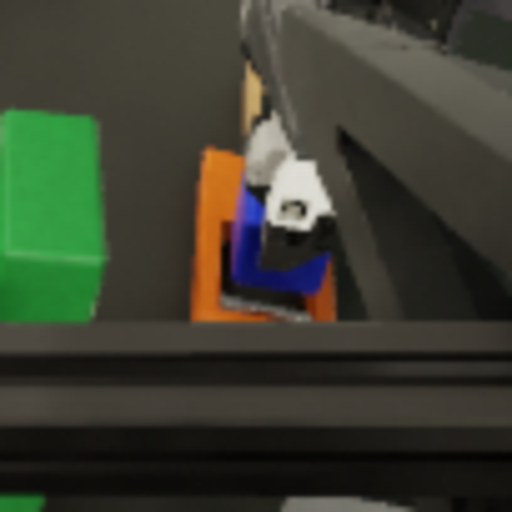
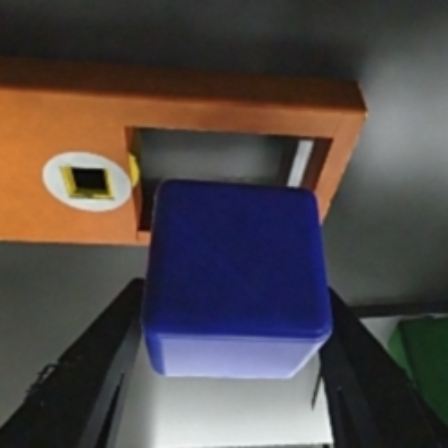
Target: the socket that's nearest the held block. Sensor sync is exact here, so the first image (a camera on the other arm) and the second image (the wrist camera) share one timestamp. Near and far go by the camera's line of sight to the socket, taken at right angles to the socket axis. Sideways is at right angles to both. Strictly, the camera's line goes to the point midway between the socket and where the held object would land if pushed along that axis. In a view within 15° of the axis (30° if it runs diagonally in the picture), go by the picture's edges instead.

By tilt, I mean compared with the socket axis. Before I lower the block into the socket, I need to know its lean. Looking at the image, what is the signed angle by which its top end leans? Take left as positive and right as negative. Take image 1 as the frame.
5°
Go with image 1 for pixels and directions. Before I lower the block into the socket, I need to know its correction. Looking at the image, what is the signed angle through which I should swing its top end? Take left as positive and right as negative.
-5°
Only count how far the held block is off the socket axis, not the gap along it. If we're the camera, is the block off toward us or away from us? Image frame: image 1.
toward us
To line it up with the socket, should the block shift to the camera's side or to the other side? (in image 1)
the other side
